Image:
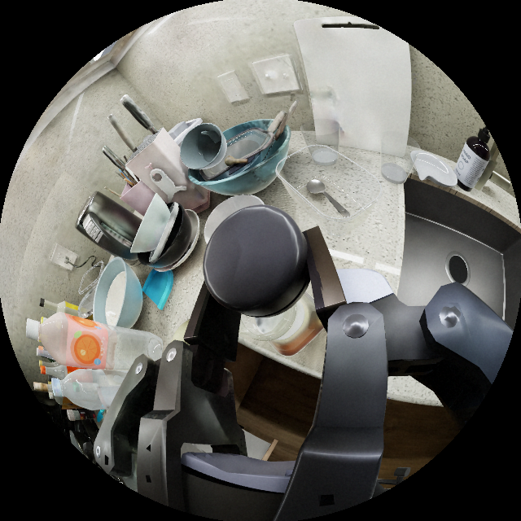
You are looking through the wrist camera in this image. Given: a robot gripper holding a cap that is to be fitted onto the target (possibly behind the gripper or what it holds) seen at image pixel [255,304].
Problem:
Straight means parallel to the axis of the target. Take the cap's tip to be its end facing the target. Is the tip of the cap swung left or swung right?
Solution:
It's swung right.
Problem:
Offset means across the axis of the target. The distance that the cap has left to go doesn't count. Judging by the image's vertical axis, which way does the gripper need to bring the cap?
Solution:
Down
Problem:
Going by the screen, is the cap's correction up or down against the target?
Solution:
The correction is down on the screen.
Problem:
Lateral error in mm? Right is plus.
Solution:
12 mm
